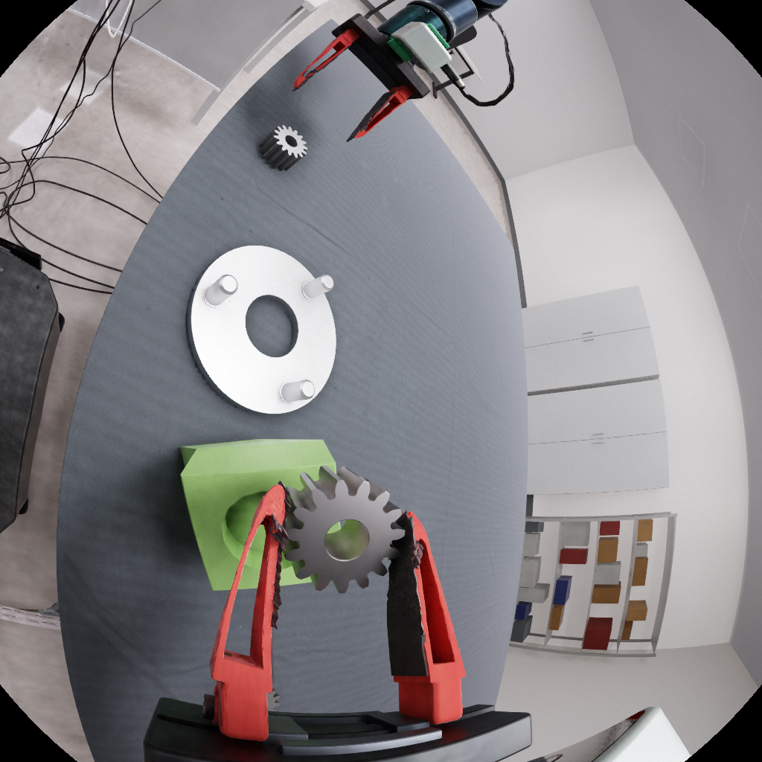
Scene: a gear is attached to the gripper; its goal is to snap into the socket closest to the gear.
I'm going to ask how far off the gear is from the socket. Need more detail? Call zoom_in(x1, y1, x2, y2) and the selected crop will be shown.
zoom_in(160, 270, 500, 610)
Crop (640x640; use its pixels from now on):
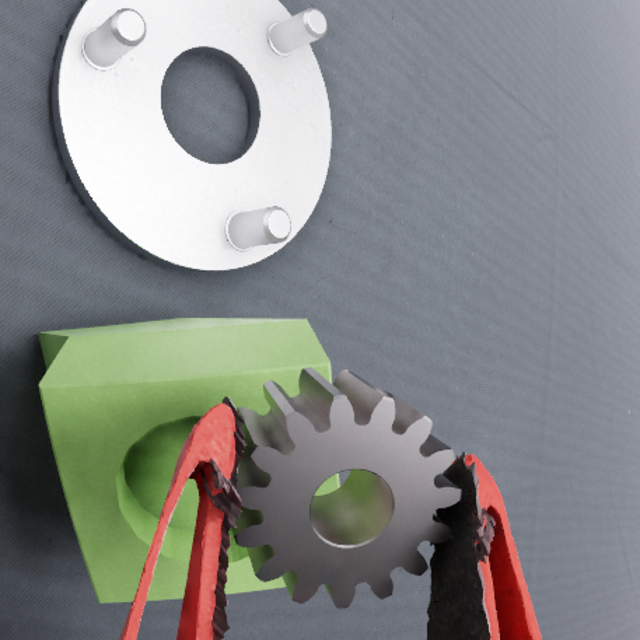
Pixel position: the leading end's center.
(317, 463)
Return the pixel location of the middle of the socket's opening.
(205, 496)
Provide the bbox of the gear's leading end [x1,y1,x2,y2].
[218, 367, 411, 549]
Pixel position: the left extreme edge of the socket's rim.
(118, 504)
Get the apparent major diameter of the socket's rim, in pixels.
178
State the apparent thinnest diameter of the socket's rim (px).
147
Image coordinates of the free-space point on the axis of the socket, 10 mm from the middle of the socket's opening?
(206, 516)
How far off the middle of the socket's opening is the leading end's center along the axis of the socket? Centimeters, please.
2.9 cm
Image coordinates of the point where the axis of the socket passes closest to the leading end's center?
(208, 561)
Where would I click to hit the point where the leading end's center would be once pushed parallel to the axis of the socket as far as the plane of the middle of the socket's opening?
(298, 408)
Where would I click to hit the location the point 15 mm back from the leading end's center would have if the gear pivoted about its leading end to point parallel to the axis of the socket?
(331, 499)
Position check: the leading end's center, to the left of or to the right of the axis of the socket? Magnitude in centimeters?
2.8 cm right
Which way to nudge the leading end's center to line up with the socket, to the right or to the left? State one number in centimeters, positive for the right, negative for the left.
-2.8
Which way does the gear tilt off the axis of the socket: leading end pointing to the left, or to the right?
left
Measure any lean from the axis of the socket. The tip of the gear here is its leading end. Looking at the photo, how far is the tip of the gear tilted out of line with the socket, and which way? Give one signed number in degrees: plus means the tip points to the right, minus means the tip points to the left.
-5°
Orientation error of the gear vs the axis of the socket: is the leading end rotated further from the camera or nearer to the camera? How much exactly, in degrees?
9° further
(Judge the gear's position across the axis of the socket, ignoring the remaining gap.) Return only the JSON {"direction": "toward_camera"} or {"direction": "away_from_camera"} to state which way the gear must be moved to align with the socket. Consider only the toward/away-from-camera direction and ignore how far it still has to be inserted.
{"direction": "away_from_camera"}
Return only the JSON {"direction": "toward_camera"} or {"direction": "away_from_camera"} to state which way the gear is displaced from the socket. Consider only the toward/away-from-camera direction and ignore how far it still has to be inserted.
{"direction": "toward_camera"}
